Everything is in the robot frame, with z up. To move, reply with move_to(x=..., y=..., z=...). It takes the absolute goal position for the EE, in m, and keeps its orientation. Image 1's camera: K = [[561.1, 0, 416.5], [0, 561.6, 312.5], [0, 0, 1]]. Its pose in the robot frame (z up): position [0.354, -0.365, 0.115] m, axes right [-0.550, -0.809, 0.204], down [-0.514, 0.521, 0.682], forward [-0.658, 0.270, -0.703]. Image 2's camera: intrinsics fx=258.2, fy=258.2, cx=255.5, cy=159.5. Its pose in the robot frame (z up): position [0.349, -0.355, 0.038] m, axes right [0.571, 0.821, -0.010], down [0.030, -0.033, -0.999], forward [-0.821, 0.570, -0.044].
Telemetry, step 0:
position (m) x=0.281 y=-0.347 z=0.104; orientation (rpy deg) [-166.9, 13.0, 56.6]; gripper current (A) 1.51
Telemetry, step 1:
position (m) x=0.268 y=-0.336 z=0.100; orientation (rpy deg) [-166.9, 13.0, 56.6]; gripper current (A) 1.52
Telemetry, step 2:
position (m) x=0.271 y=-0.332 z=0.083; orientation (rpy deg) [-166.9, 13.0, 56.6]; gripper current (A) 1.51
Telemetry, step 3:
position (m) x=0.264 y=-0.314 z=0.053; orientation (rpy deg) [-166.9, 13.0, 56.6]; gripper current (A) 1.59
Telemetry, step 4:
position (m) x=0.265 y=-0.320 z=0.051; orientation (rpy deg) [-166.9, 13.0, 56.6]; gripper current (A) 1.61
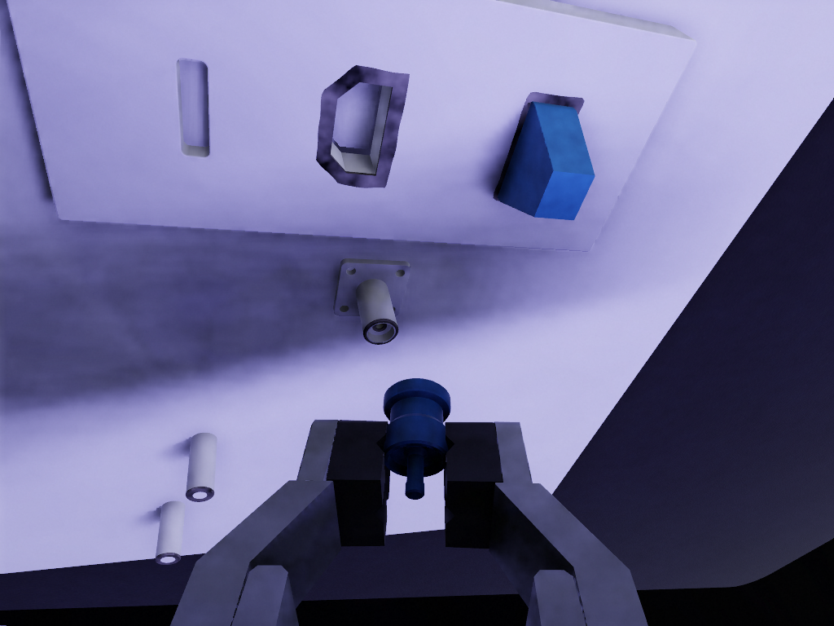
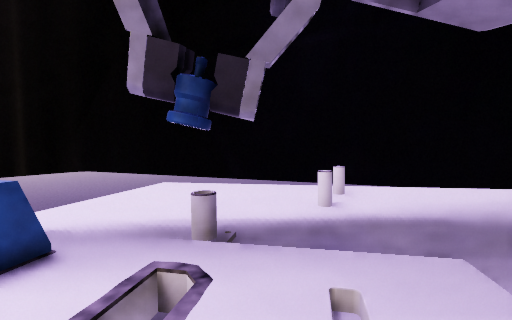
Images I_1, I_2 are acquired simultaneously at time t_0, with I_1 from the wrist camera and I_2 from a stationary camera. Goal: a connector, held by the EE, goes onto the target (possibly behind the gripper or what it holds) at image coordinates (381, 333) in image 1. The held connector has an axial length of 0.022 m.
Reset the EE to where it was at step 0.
move_to(x=0.281, y=-0.347, z=0.104)
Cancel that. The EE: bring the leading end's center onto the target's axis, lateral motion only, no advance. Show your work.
Now at x=0.265 y=-0.320 z=0.051
Move by x=0.001 y=0.004 z=0.000
x: 0.265 + 0.001 = 0.266
y: -0.320 + 0.004 = -0.316
z: 0.051 + 0.000 = 0.051
So: move_to(x=0.266, y=-0.316, z=0.051)
